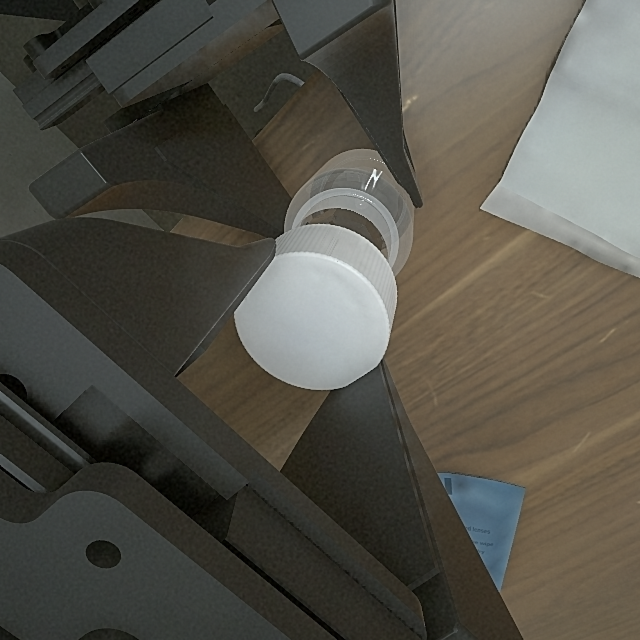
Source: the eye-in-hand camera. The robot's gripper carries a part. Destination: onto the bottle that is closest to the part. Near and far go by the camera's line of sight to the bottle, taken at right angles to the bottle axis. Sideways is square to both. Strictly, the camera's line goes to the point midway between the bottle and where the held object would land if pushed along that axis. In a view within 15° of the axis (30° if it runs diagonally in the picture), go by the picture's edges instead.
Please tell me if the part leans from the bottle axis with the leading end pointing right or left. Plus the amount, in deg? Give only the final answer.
1° right
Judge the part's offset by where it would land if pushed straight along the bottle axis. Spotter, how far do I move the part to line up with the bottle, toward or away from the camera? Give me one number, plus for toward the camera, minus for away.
-2 mm
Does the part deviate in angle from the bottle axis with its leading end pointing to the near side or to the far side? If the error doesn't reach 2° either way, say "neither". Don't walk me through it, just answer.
Near side
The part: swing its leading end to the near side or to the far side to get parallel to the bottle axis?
Far side
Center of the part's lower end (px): (325, 291)
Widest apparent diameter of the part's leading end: 143 px
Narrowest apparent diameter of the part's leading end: 125 px
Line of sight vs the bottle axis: 21°
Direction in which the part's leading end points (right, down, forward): [0.21, -0.50, 0.84]
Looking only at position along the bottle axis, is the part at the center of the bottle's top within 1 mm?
No
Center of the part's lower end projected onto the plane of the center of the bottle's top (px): (341, 252)
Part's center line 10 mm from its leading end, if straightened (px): (318, 307)
